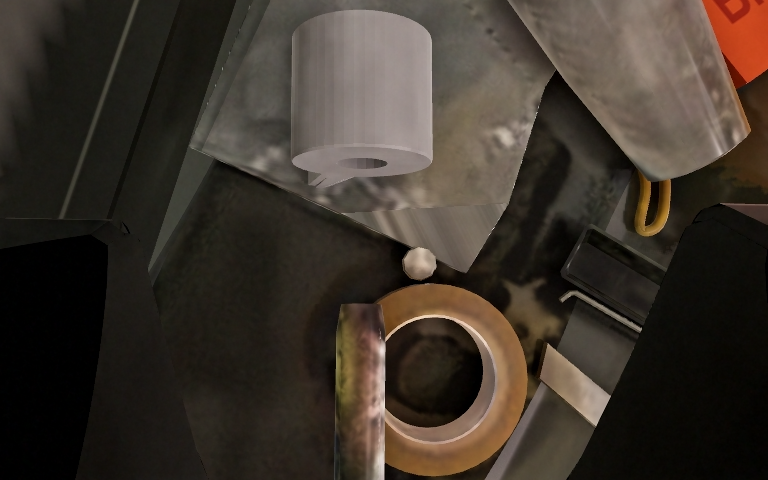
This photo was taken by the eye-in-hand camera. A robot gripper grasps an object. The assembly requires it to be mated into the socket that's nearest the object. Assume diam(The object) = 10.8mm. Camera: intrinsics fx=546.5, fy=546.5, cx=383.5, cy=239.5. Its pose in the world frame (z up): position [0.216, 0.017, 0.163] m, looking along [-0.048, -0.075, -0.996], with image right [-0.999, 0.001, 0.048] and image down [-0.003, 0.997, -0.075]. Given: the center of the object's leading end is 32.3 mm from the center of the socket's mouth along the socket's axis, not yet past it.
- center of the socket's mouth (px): (361, 163)
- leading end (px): (361, 304)
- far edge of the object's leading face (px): (361, 305)
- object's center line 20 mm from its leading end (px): (360, 397)
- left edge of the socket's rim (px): (335, 163)
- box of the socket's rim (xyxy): [336, 157, 387, 168]
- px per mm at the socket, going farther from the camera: 0.9
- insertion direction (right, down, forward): [0.00, -1.00, 0.07]
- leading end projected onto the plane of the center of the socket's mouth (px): (361, 161)
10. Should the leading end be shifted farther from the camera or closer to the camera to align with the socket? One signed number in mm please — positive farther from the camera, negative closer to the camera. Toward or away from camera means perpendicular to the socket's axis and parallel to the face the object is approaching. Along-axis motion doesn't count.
2.7
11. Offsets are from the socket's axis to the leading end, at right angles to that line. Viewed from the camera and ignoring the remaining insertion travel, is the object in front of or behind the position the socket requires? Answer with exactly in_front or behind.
in_front
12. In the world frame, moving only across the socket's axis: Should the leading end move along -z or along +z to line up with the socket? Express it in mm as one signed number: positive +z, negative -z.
-2.7
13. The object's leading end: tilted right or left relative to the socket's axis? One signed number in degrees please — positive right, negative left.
1
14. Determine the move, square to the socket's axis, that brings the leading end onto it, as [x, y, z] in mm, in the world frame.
[-0.1, 0.0, -2.7]
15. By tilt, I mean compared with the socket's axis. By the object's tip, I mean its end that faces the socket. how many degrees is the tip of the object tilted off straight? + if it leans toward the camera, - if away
-5°
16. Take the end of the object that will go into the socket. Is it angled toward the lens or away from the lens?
Away from the lens
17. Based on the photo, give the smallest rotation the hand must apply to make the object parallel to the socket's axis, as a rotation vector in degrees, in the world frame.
[-5, 0, 1]
